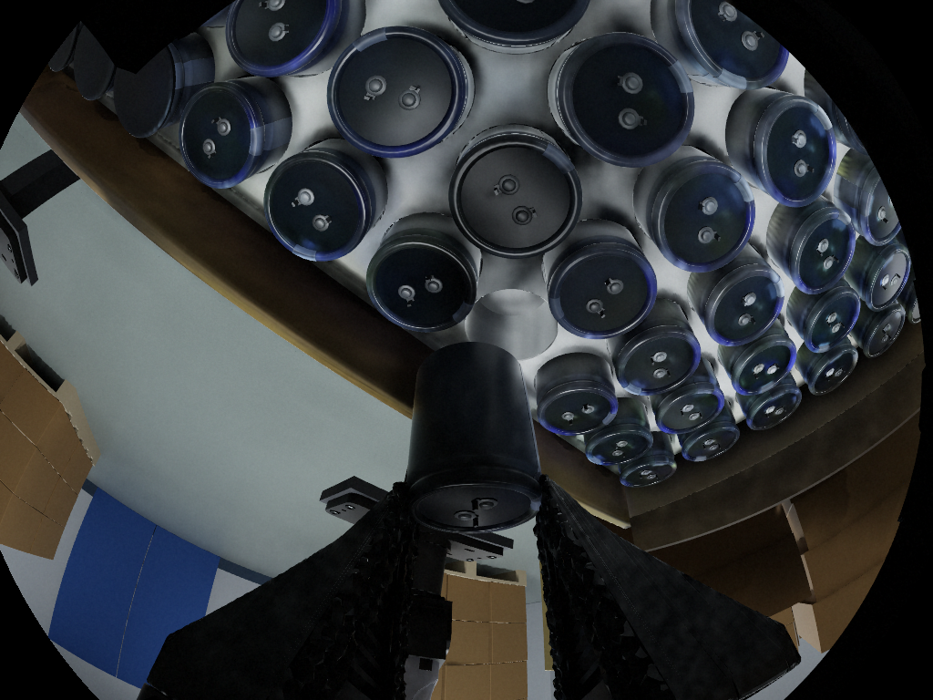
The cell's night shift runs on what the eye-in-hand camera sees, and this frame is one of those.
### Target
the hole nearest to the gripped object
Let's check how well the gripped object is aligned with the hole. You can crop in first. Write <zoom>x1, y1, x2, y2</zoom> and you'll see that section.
<zoom>260, 200, 590, 530</zoom>
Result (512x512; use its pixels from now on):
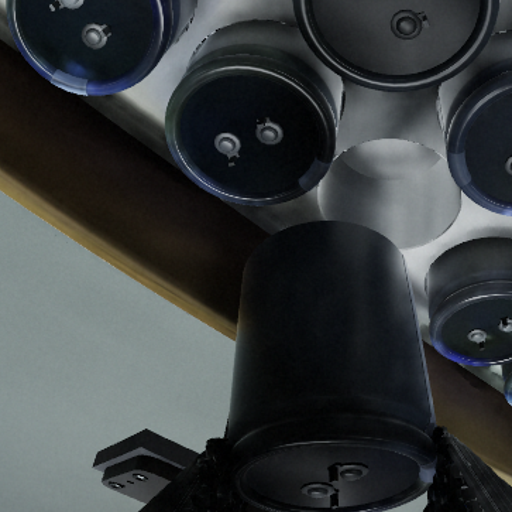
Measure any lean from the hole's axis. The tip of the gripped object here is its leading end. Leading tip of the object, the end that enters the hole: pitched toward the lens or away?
Away
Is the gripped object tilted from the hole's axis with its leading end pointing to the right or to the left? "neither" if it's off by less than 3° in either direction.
Left
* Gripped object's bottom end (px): (325, 280)
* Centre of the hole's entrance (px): (389, 199)
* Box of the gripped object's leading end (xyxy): [242, 216, 408, 331]
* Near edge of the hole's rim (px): (396, 139)
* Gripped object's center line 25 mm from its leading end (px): (329, 370)
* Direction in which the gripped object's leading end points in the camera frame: [-0.02, -0.66, 0.75]
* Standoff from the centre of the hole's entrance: 32 mm
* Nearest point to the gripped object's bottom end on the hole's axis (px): (388, 288)
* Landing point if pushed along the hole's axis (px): (337, 192)
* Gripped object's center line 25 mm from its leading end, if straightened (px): (313, 372)
